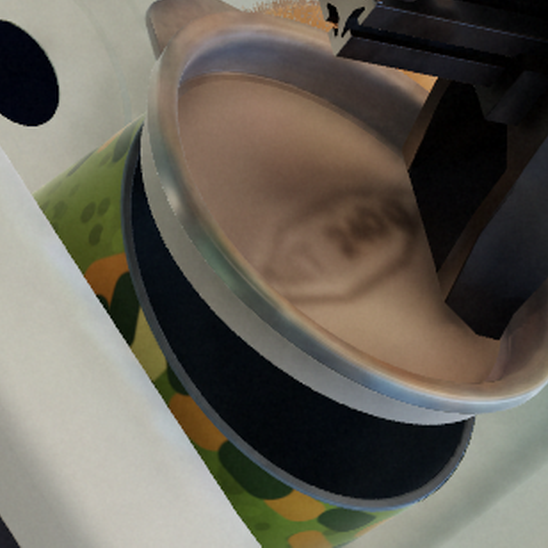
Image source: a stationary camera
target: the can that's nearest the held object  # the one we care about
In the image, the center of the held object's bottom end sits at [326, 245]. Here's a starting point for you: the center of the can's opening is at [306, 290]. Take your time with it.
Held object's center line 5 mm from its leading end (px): [347, 221]
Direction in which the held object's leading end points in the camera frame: [-0.56, 0.65, 0.52]
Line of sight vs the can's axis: 52°
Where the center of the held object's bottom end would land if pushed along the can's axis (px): [278, 277]
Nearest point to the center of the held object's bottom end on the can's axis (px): [354, 259]
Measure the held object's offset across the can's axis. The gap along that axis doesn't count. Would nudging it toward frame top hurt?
Yes
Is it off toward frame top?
Yes
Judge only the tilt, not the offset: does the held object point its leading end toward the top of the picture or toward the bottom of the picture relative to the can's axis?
Down
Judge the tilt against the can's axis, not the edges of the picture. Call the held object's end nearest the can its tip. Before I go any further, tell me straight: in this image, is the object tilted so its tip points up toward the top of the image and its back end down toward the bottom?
No
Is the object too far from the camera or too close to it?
Too close to the camera, by 3.6 mm.
